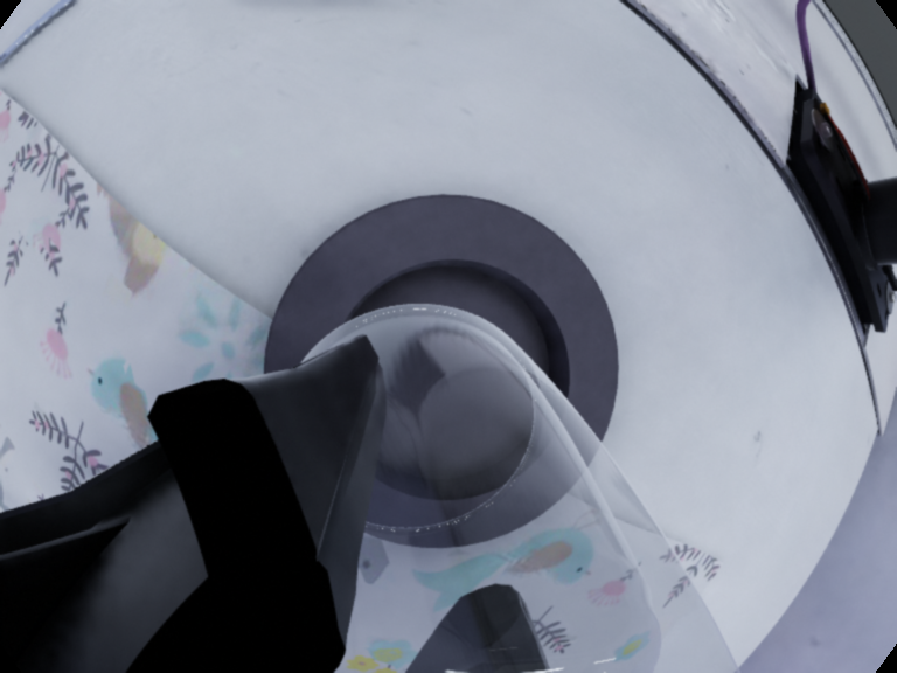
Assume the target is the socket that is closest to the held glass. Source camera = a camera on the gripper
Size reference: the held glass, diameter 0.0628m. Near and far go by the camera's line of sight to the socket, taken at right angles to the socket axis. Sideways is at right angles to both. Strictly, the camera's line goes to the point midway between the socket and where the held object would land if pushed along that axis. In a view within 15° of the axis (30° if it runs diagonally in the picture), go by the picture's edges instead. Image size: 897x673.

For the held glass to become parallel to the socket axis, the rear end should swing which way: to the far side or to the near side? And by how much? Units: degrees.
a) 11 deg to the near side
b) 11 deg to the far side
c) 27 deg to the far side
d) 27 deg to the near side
a
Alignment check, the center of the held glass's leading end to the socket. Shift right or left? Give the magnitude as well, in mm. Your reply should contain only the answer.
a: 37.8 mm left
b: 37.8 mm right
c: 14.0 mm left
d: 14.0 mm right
d
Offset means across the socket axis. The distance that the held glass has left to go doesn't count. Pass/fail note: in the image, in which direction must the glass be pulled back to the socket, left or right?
Right
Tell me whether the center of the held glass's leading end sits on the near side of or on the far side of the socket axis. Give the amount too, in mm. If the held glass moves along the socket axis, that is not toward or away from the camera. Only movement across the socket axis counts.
3.7 mm to the far side
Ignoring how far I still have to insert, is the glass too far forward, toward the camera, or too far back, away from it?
It's too far back.
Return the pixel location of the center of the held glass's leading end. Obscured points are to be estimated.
[416, 436]
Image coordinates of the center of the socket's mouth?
[455, 387]
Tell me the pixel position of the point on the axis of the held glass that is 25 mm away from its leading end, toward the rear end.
[435, 506]
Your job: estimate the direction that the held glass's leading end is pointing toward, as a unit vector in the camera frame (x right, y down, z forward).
[-0.21, -0.26, 0.94]
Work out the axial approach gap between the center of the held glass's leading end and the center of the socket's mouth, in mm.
10.3
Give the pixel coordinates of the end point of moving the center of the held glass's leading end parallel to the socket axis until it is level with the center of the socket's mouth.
[413, 423]
